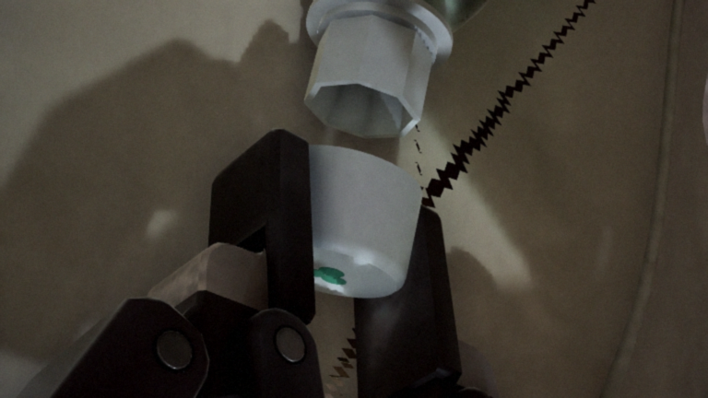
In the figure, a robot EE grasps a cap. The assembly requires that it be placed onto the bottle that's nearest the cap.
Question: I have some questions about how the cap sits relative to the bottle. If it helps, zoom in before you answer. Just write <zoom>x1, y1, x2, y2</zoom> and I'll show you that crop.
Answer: <zoom>220, 10, 540, 330</zoom>
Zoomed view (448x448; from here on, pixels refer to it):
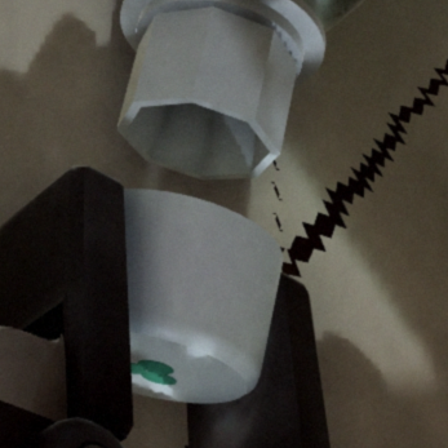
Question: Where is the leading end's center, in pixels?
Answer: [177, 241]
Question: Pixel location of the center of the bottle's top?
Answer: [196, 141]
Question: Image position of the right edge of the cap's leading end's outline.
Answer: [281, 266]
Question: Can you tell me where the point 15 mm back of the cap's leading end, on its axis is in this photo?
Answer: [153, 340]
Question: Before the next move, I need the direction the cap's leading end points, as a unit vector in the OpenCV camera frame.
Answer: [0.21, -0.90, 0.38]
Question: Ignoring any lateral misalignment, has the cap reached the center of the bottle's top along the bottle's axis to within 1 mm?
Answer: No
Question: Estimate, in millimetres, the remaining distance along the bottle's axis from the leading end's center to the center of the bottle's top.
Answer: 17.4 mm
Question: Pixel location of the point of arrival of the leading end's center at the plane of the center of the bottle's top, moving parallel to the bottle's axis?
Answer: [202, 134]
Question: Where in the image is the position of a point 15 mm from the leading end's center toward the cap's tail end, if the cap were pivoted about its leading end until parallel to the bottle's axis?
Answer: [154, 340]
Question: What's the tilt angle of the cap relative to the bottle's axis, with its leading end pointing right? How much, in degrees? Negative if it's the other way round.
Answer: 0
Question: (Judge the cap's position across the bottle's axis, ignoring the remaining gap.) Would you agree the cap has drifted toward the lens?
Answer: Yes
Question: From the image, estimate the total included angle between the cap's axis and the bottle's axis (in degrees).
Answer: 1°
